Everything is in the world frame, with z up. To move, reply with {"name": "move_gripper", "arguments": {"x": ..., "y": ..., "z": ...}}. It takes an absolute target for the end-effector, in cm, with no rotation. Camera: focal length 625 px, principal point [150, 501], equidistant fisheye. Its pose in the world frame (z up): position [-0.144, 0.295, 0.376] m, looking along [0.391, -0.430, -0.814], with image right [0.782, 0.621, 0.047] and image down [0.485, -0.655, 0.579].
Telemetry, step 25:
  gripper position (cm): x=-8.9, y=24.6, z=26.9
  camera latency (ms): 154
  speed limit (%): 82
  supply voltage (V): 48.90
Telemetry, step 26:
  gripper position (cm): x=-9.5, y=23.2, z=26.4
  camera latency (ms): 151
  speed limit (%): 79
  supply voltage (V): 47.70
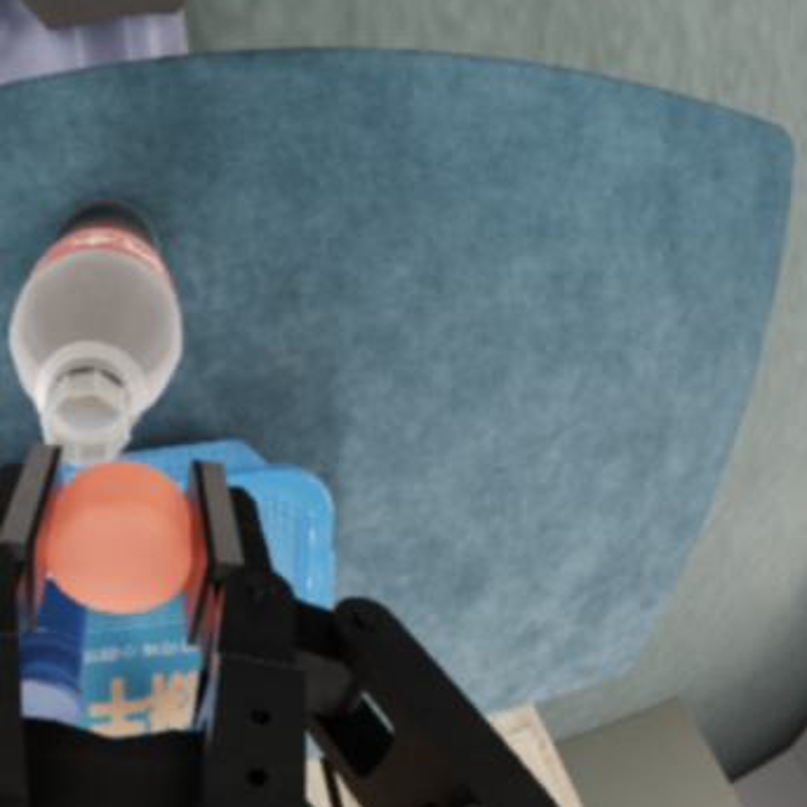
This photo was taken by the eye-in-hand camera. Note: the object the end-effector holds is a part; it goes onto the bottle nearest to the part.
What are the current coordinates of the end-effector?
x=-9.5, y=23.2, z=26.4

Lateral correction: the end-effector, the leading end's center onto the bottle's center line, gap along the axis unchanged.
{"name": "move_gripper", "arguments": {"x": -10.4, "y": 22.8, "z": 26.4}}

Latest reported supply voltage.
47.70 V

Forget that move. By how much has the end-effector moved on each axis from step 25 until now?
x=-0.6, y=-1.4, z=-0.5
